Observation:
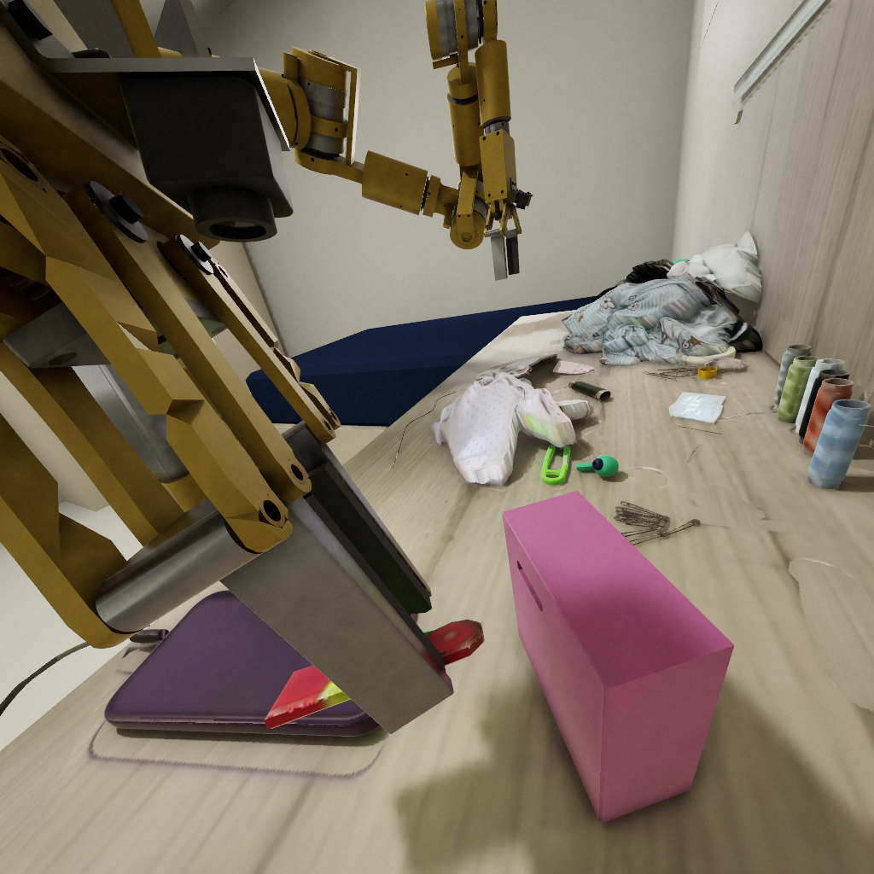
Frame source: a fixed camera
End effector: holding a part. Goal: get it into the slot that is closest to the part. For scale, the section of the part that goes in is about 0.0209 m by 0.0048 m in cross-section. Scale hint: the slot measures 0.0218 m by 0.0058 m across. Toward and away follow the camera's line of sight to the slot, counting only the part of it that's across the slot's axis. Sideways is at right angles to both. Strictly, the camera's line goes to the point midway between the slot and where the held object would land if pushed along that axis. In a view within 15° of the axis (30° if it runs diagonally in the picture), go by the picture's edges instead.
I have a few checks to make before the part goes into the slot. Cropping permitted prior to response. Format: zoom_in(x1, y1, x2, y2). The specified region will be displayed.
zoom_in(220, 430, 640, 850)
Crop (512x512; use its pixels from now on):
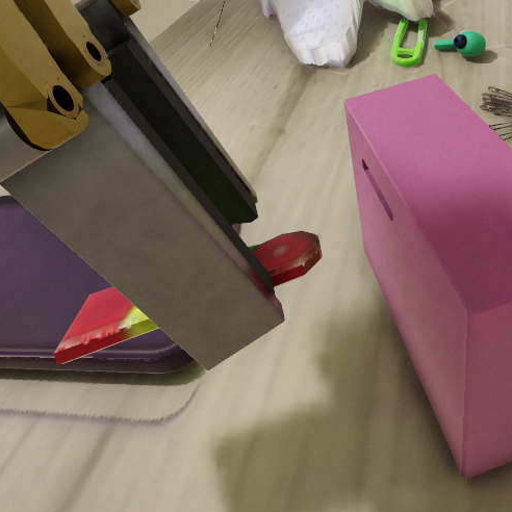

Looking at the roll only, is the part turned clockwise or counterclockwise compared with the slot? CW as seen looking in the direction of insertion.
Counterclockwise

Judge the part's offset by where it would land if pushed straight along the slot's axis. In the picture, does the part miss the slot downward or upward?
It misses downward in the picture.

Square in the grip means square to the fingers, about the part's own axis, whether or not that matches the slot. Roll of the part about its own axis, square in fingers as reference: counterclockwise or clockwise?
Counterclockwise

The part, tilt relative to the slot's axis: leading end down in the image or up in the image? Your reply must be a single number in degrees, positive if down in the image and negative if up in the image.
-1
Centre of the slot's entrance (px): (376, 188)
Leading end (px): (321, 244)
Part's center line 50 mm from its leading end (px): (150, 302)
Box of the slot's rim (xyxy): [362, 159, 393, 221]
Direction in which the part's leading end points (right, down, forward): [0.96, -0.26, 0.10]
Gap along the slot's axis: 20.5 mm
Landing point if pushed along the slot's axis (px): (388, 223)
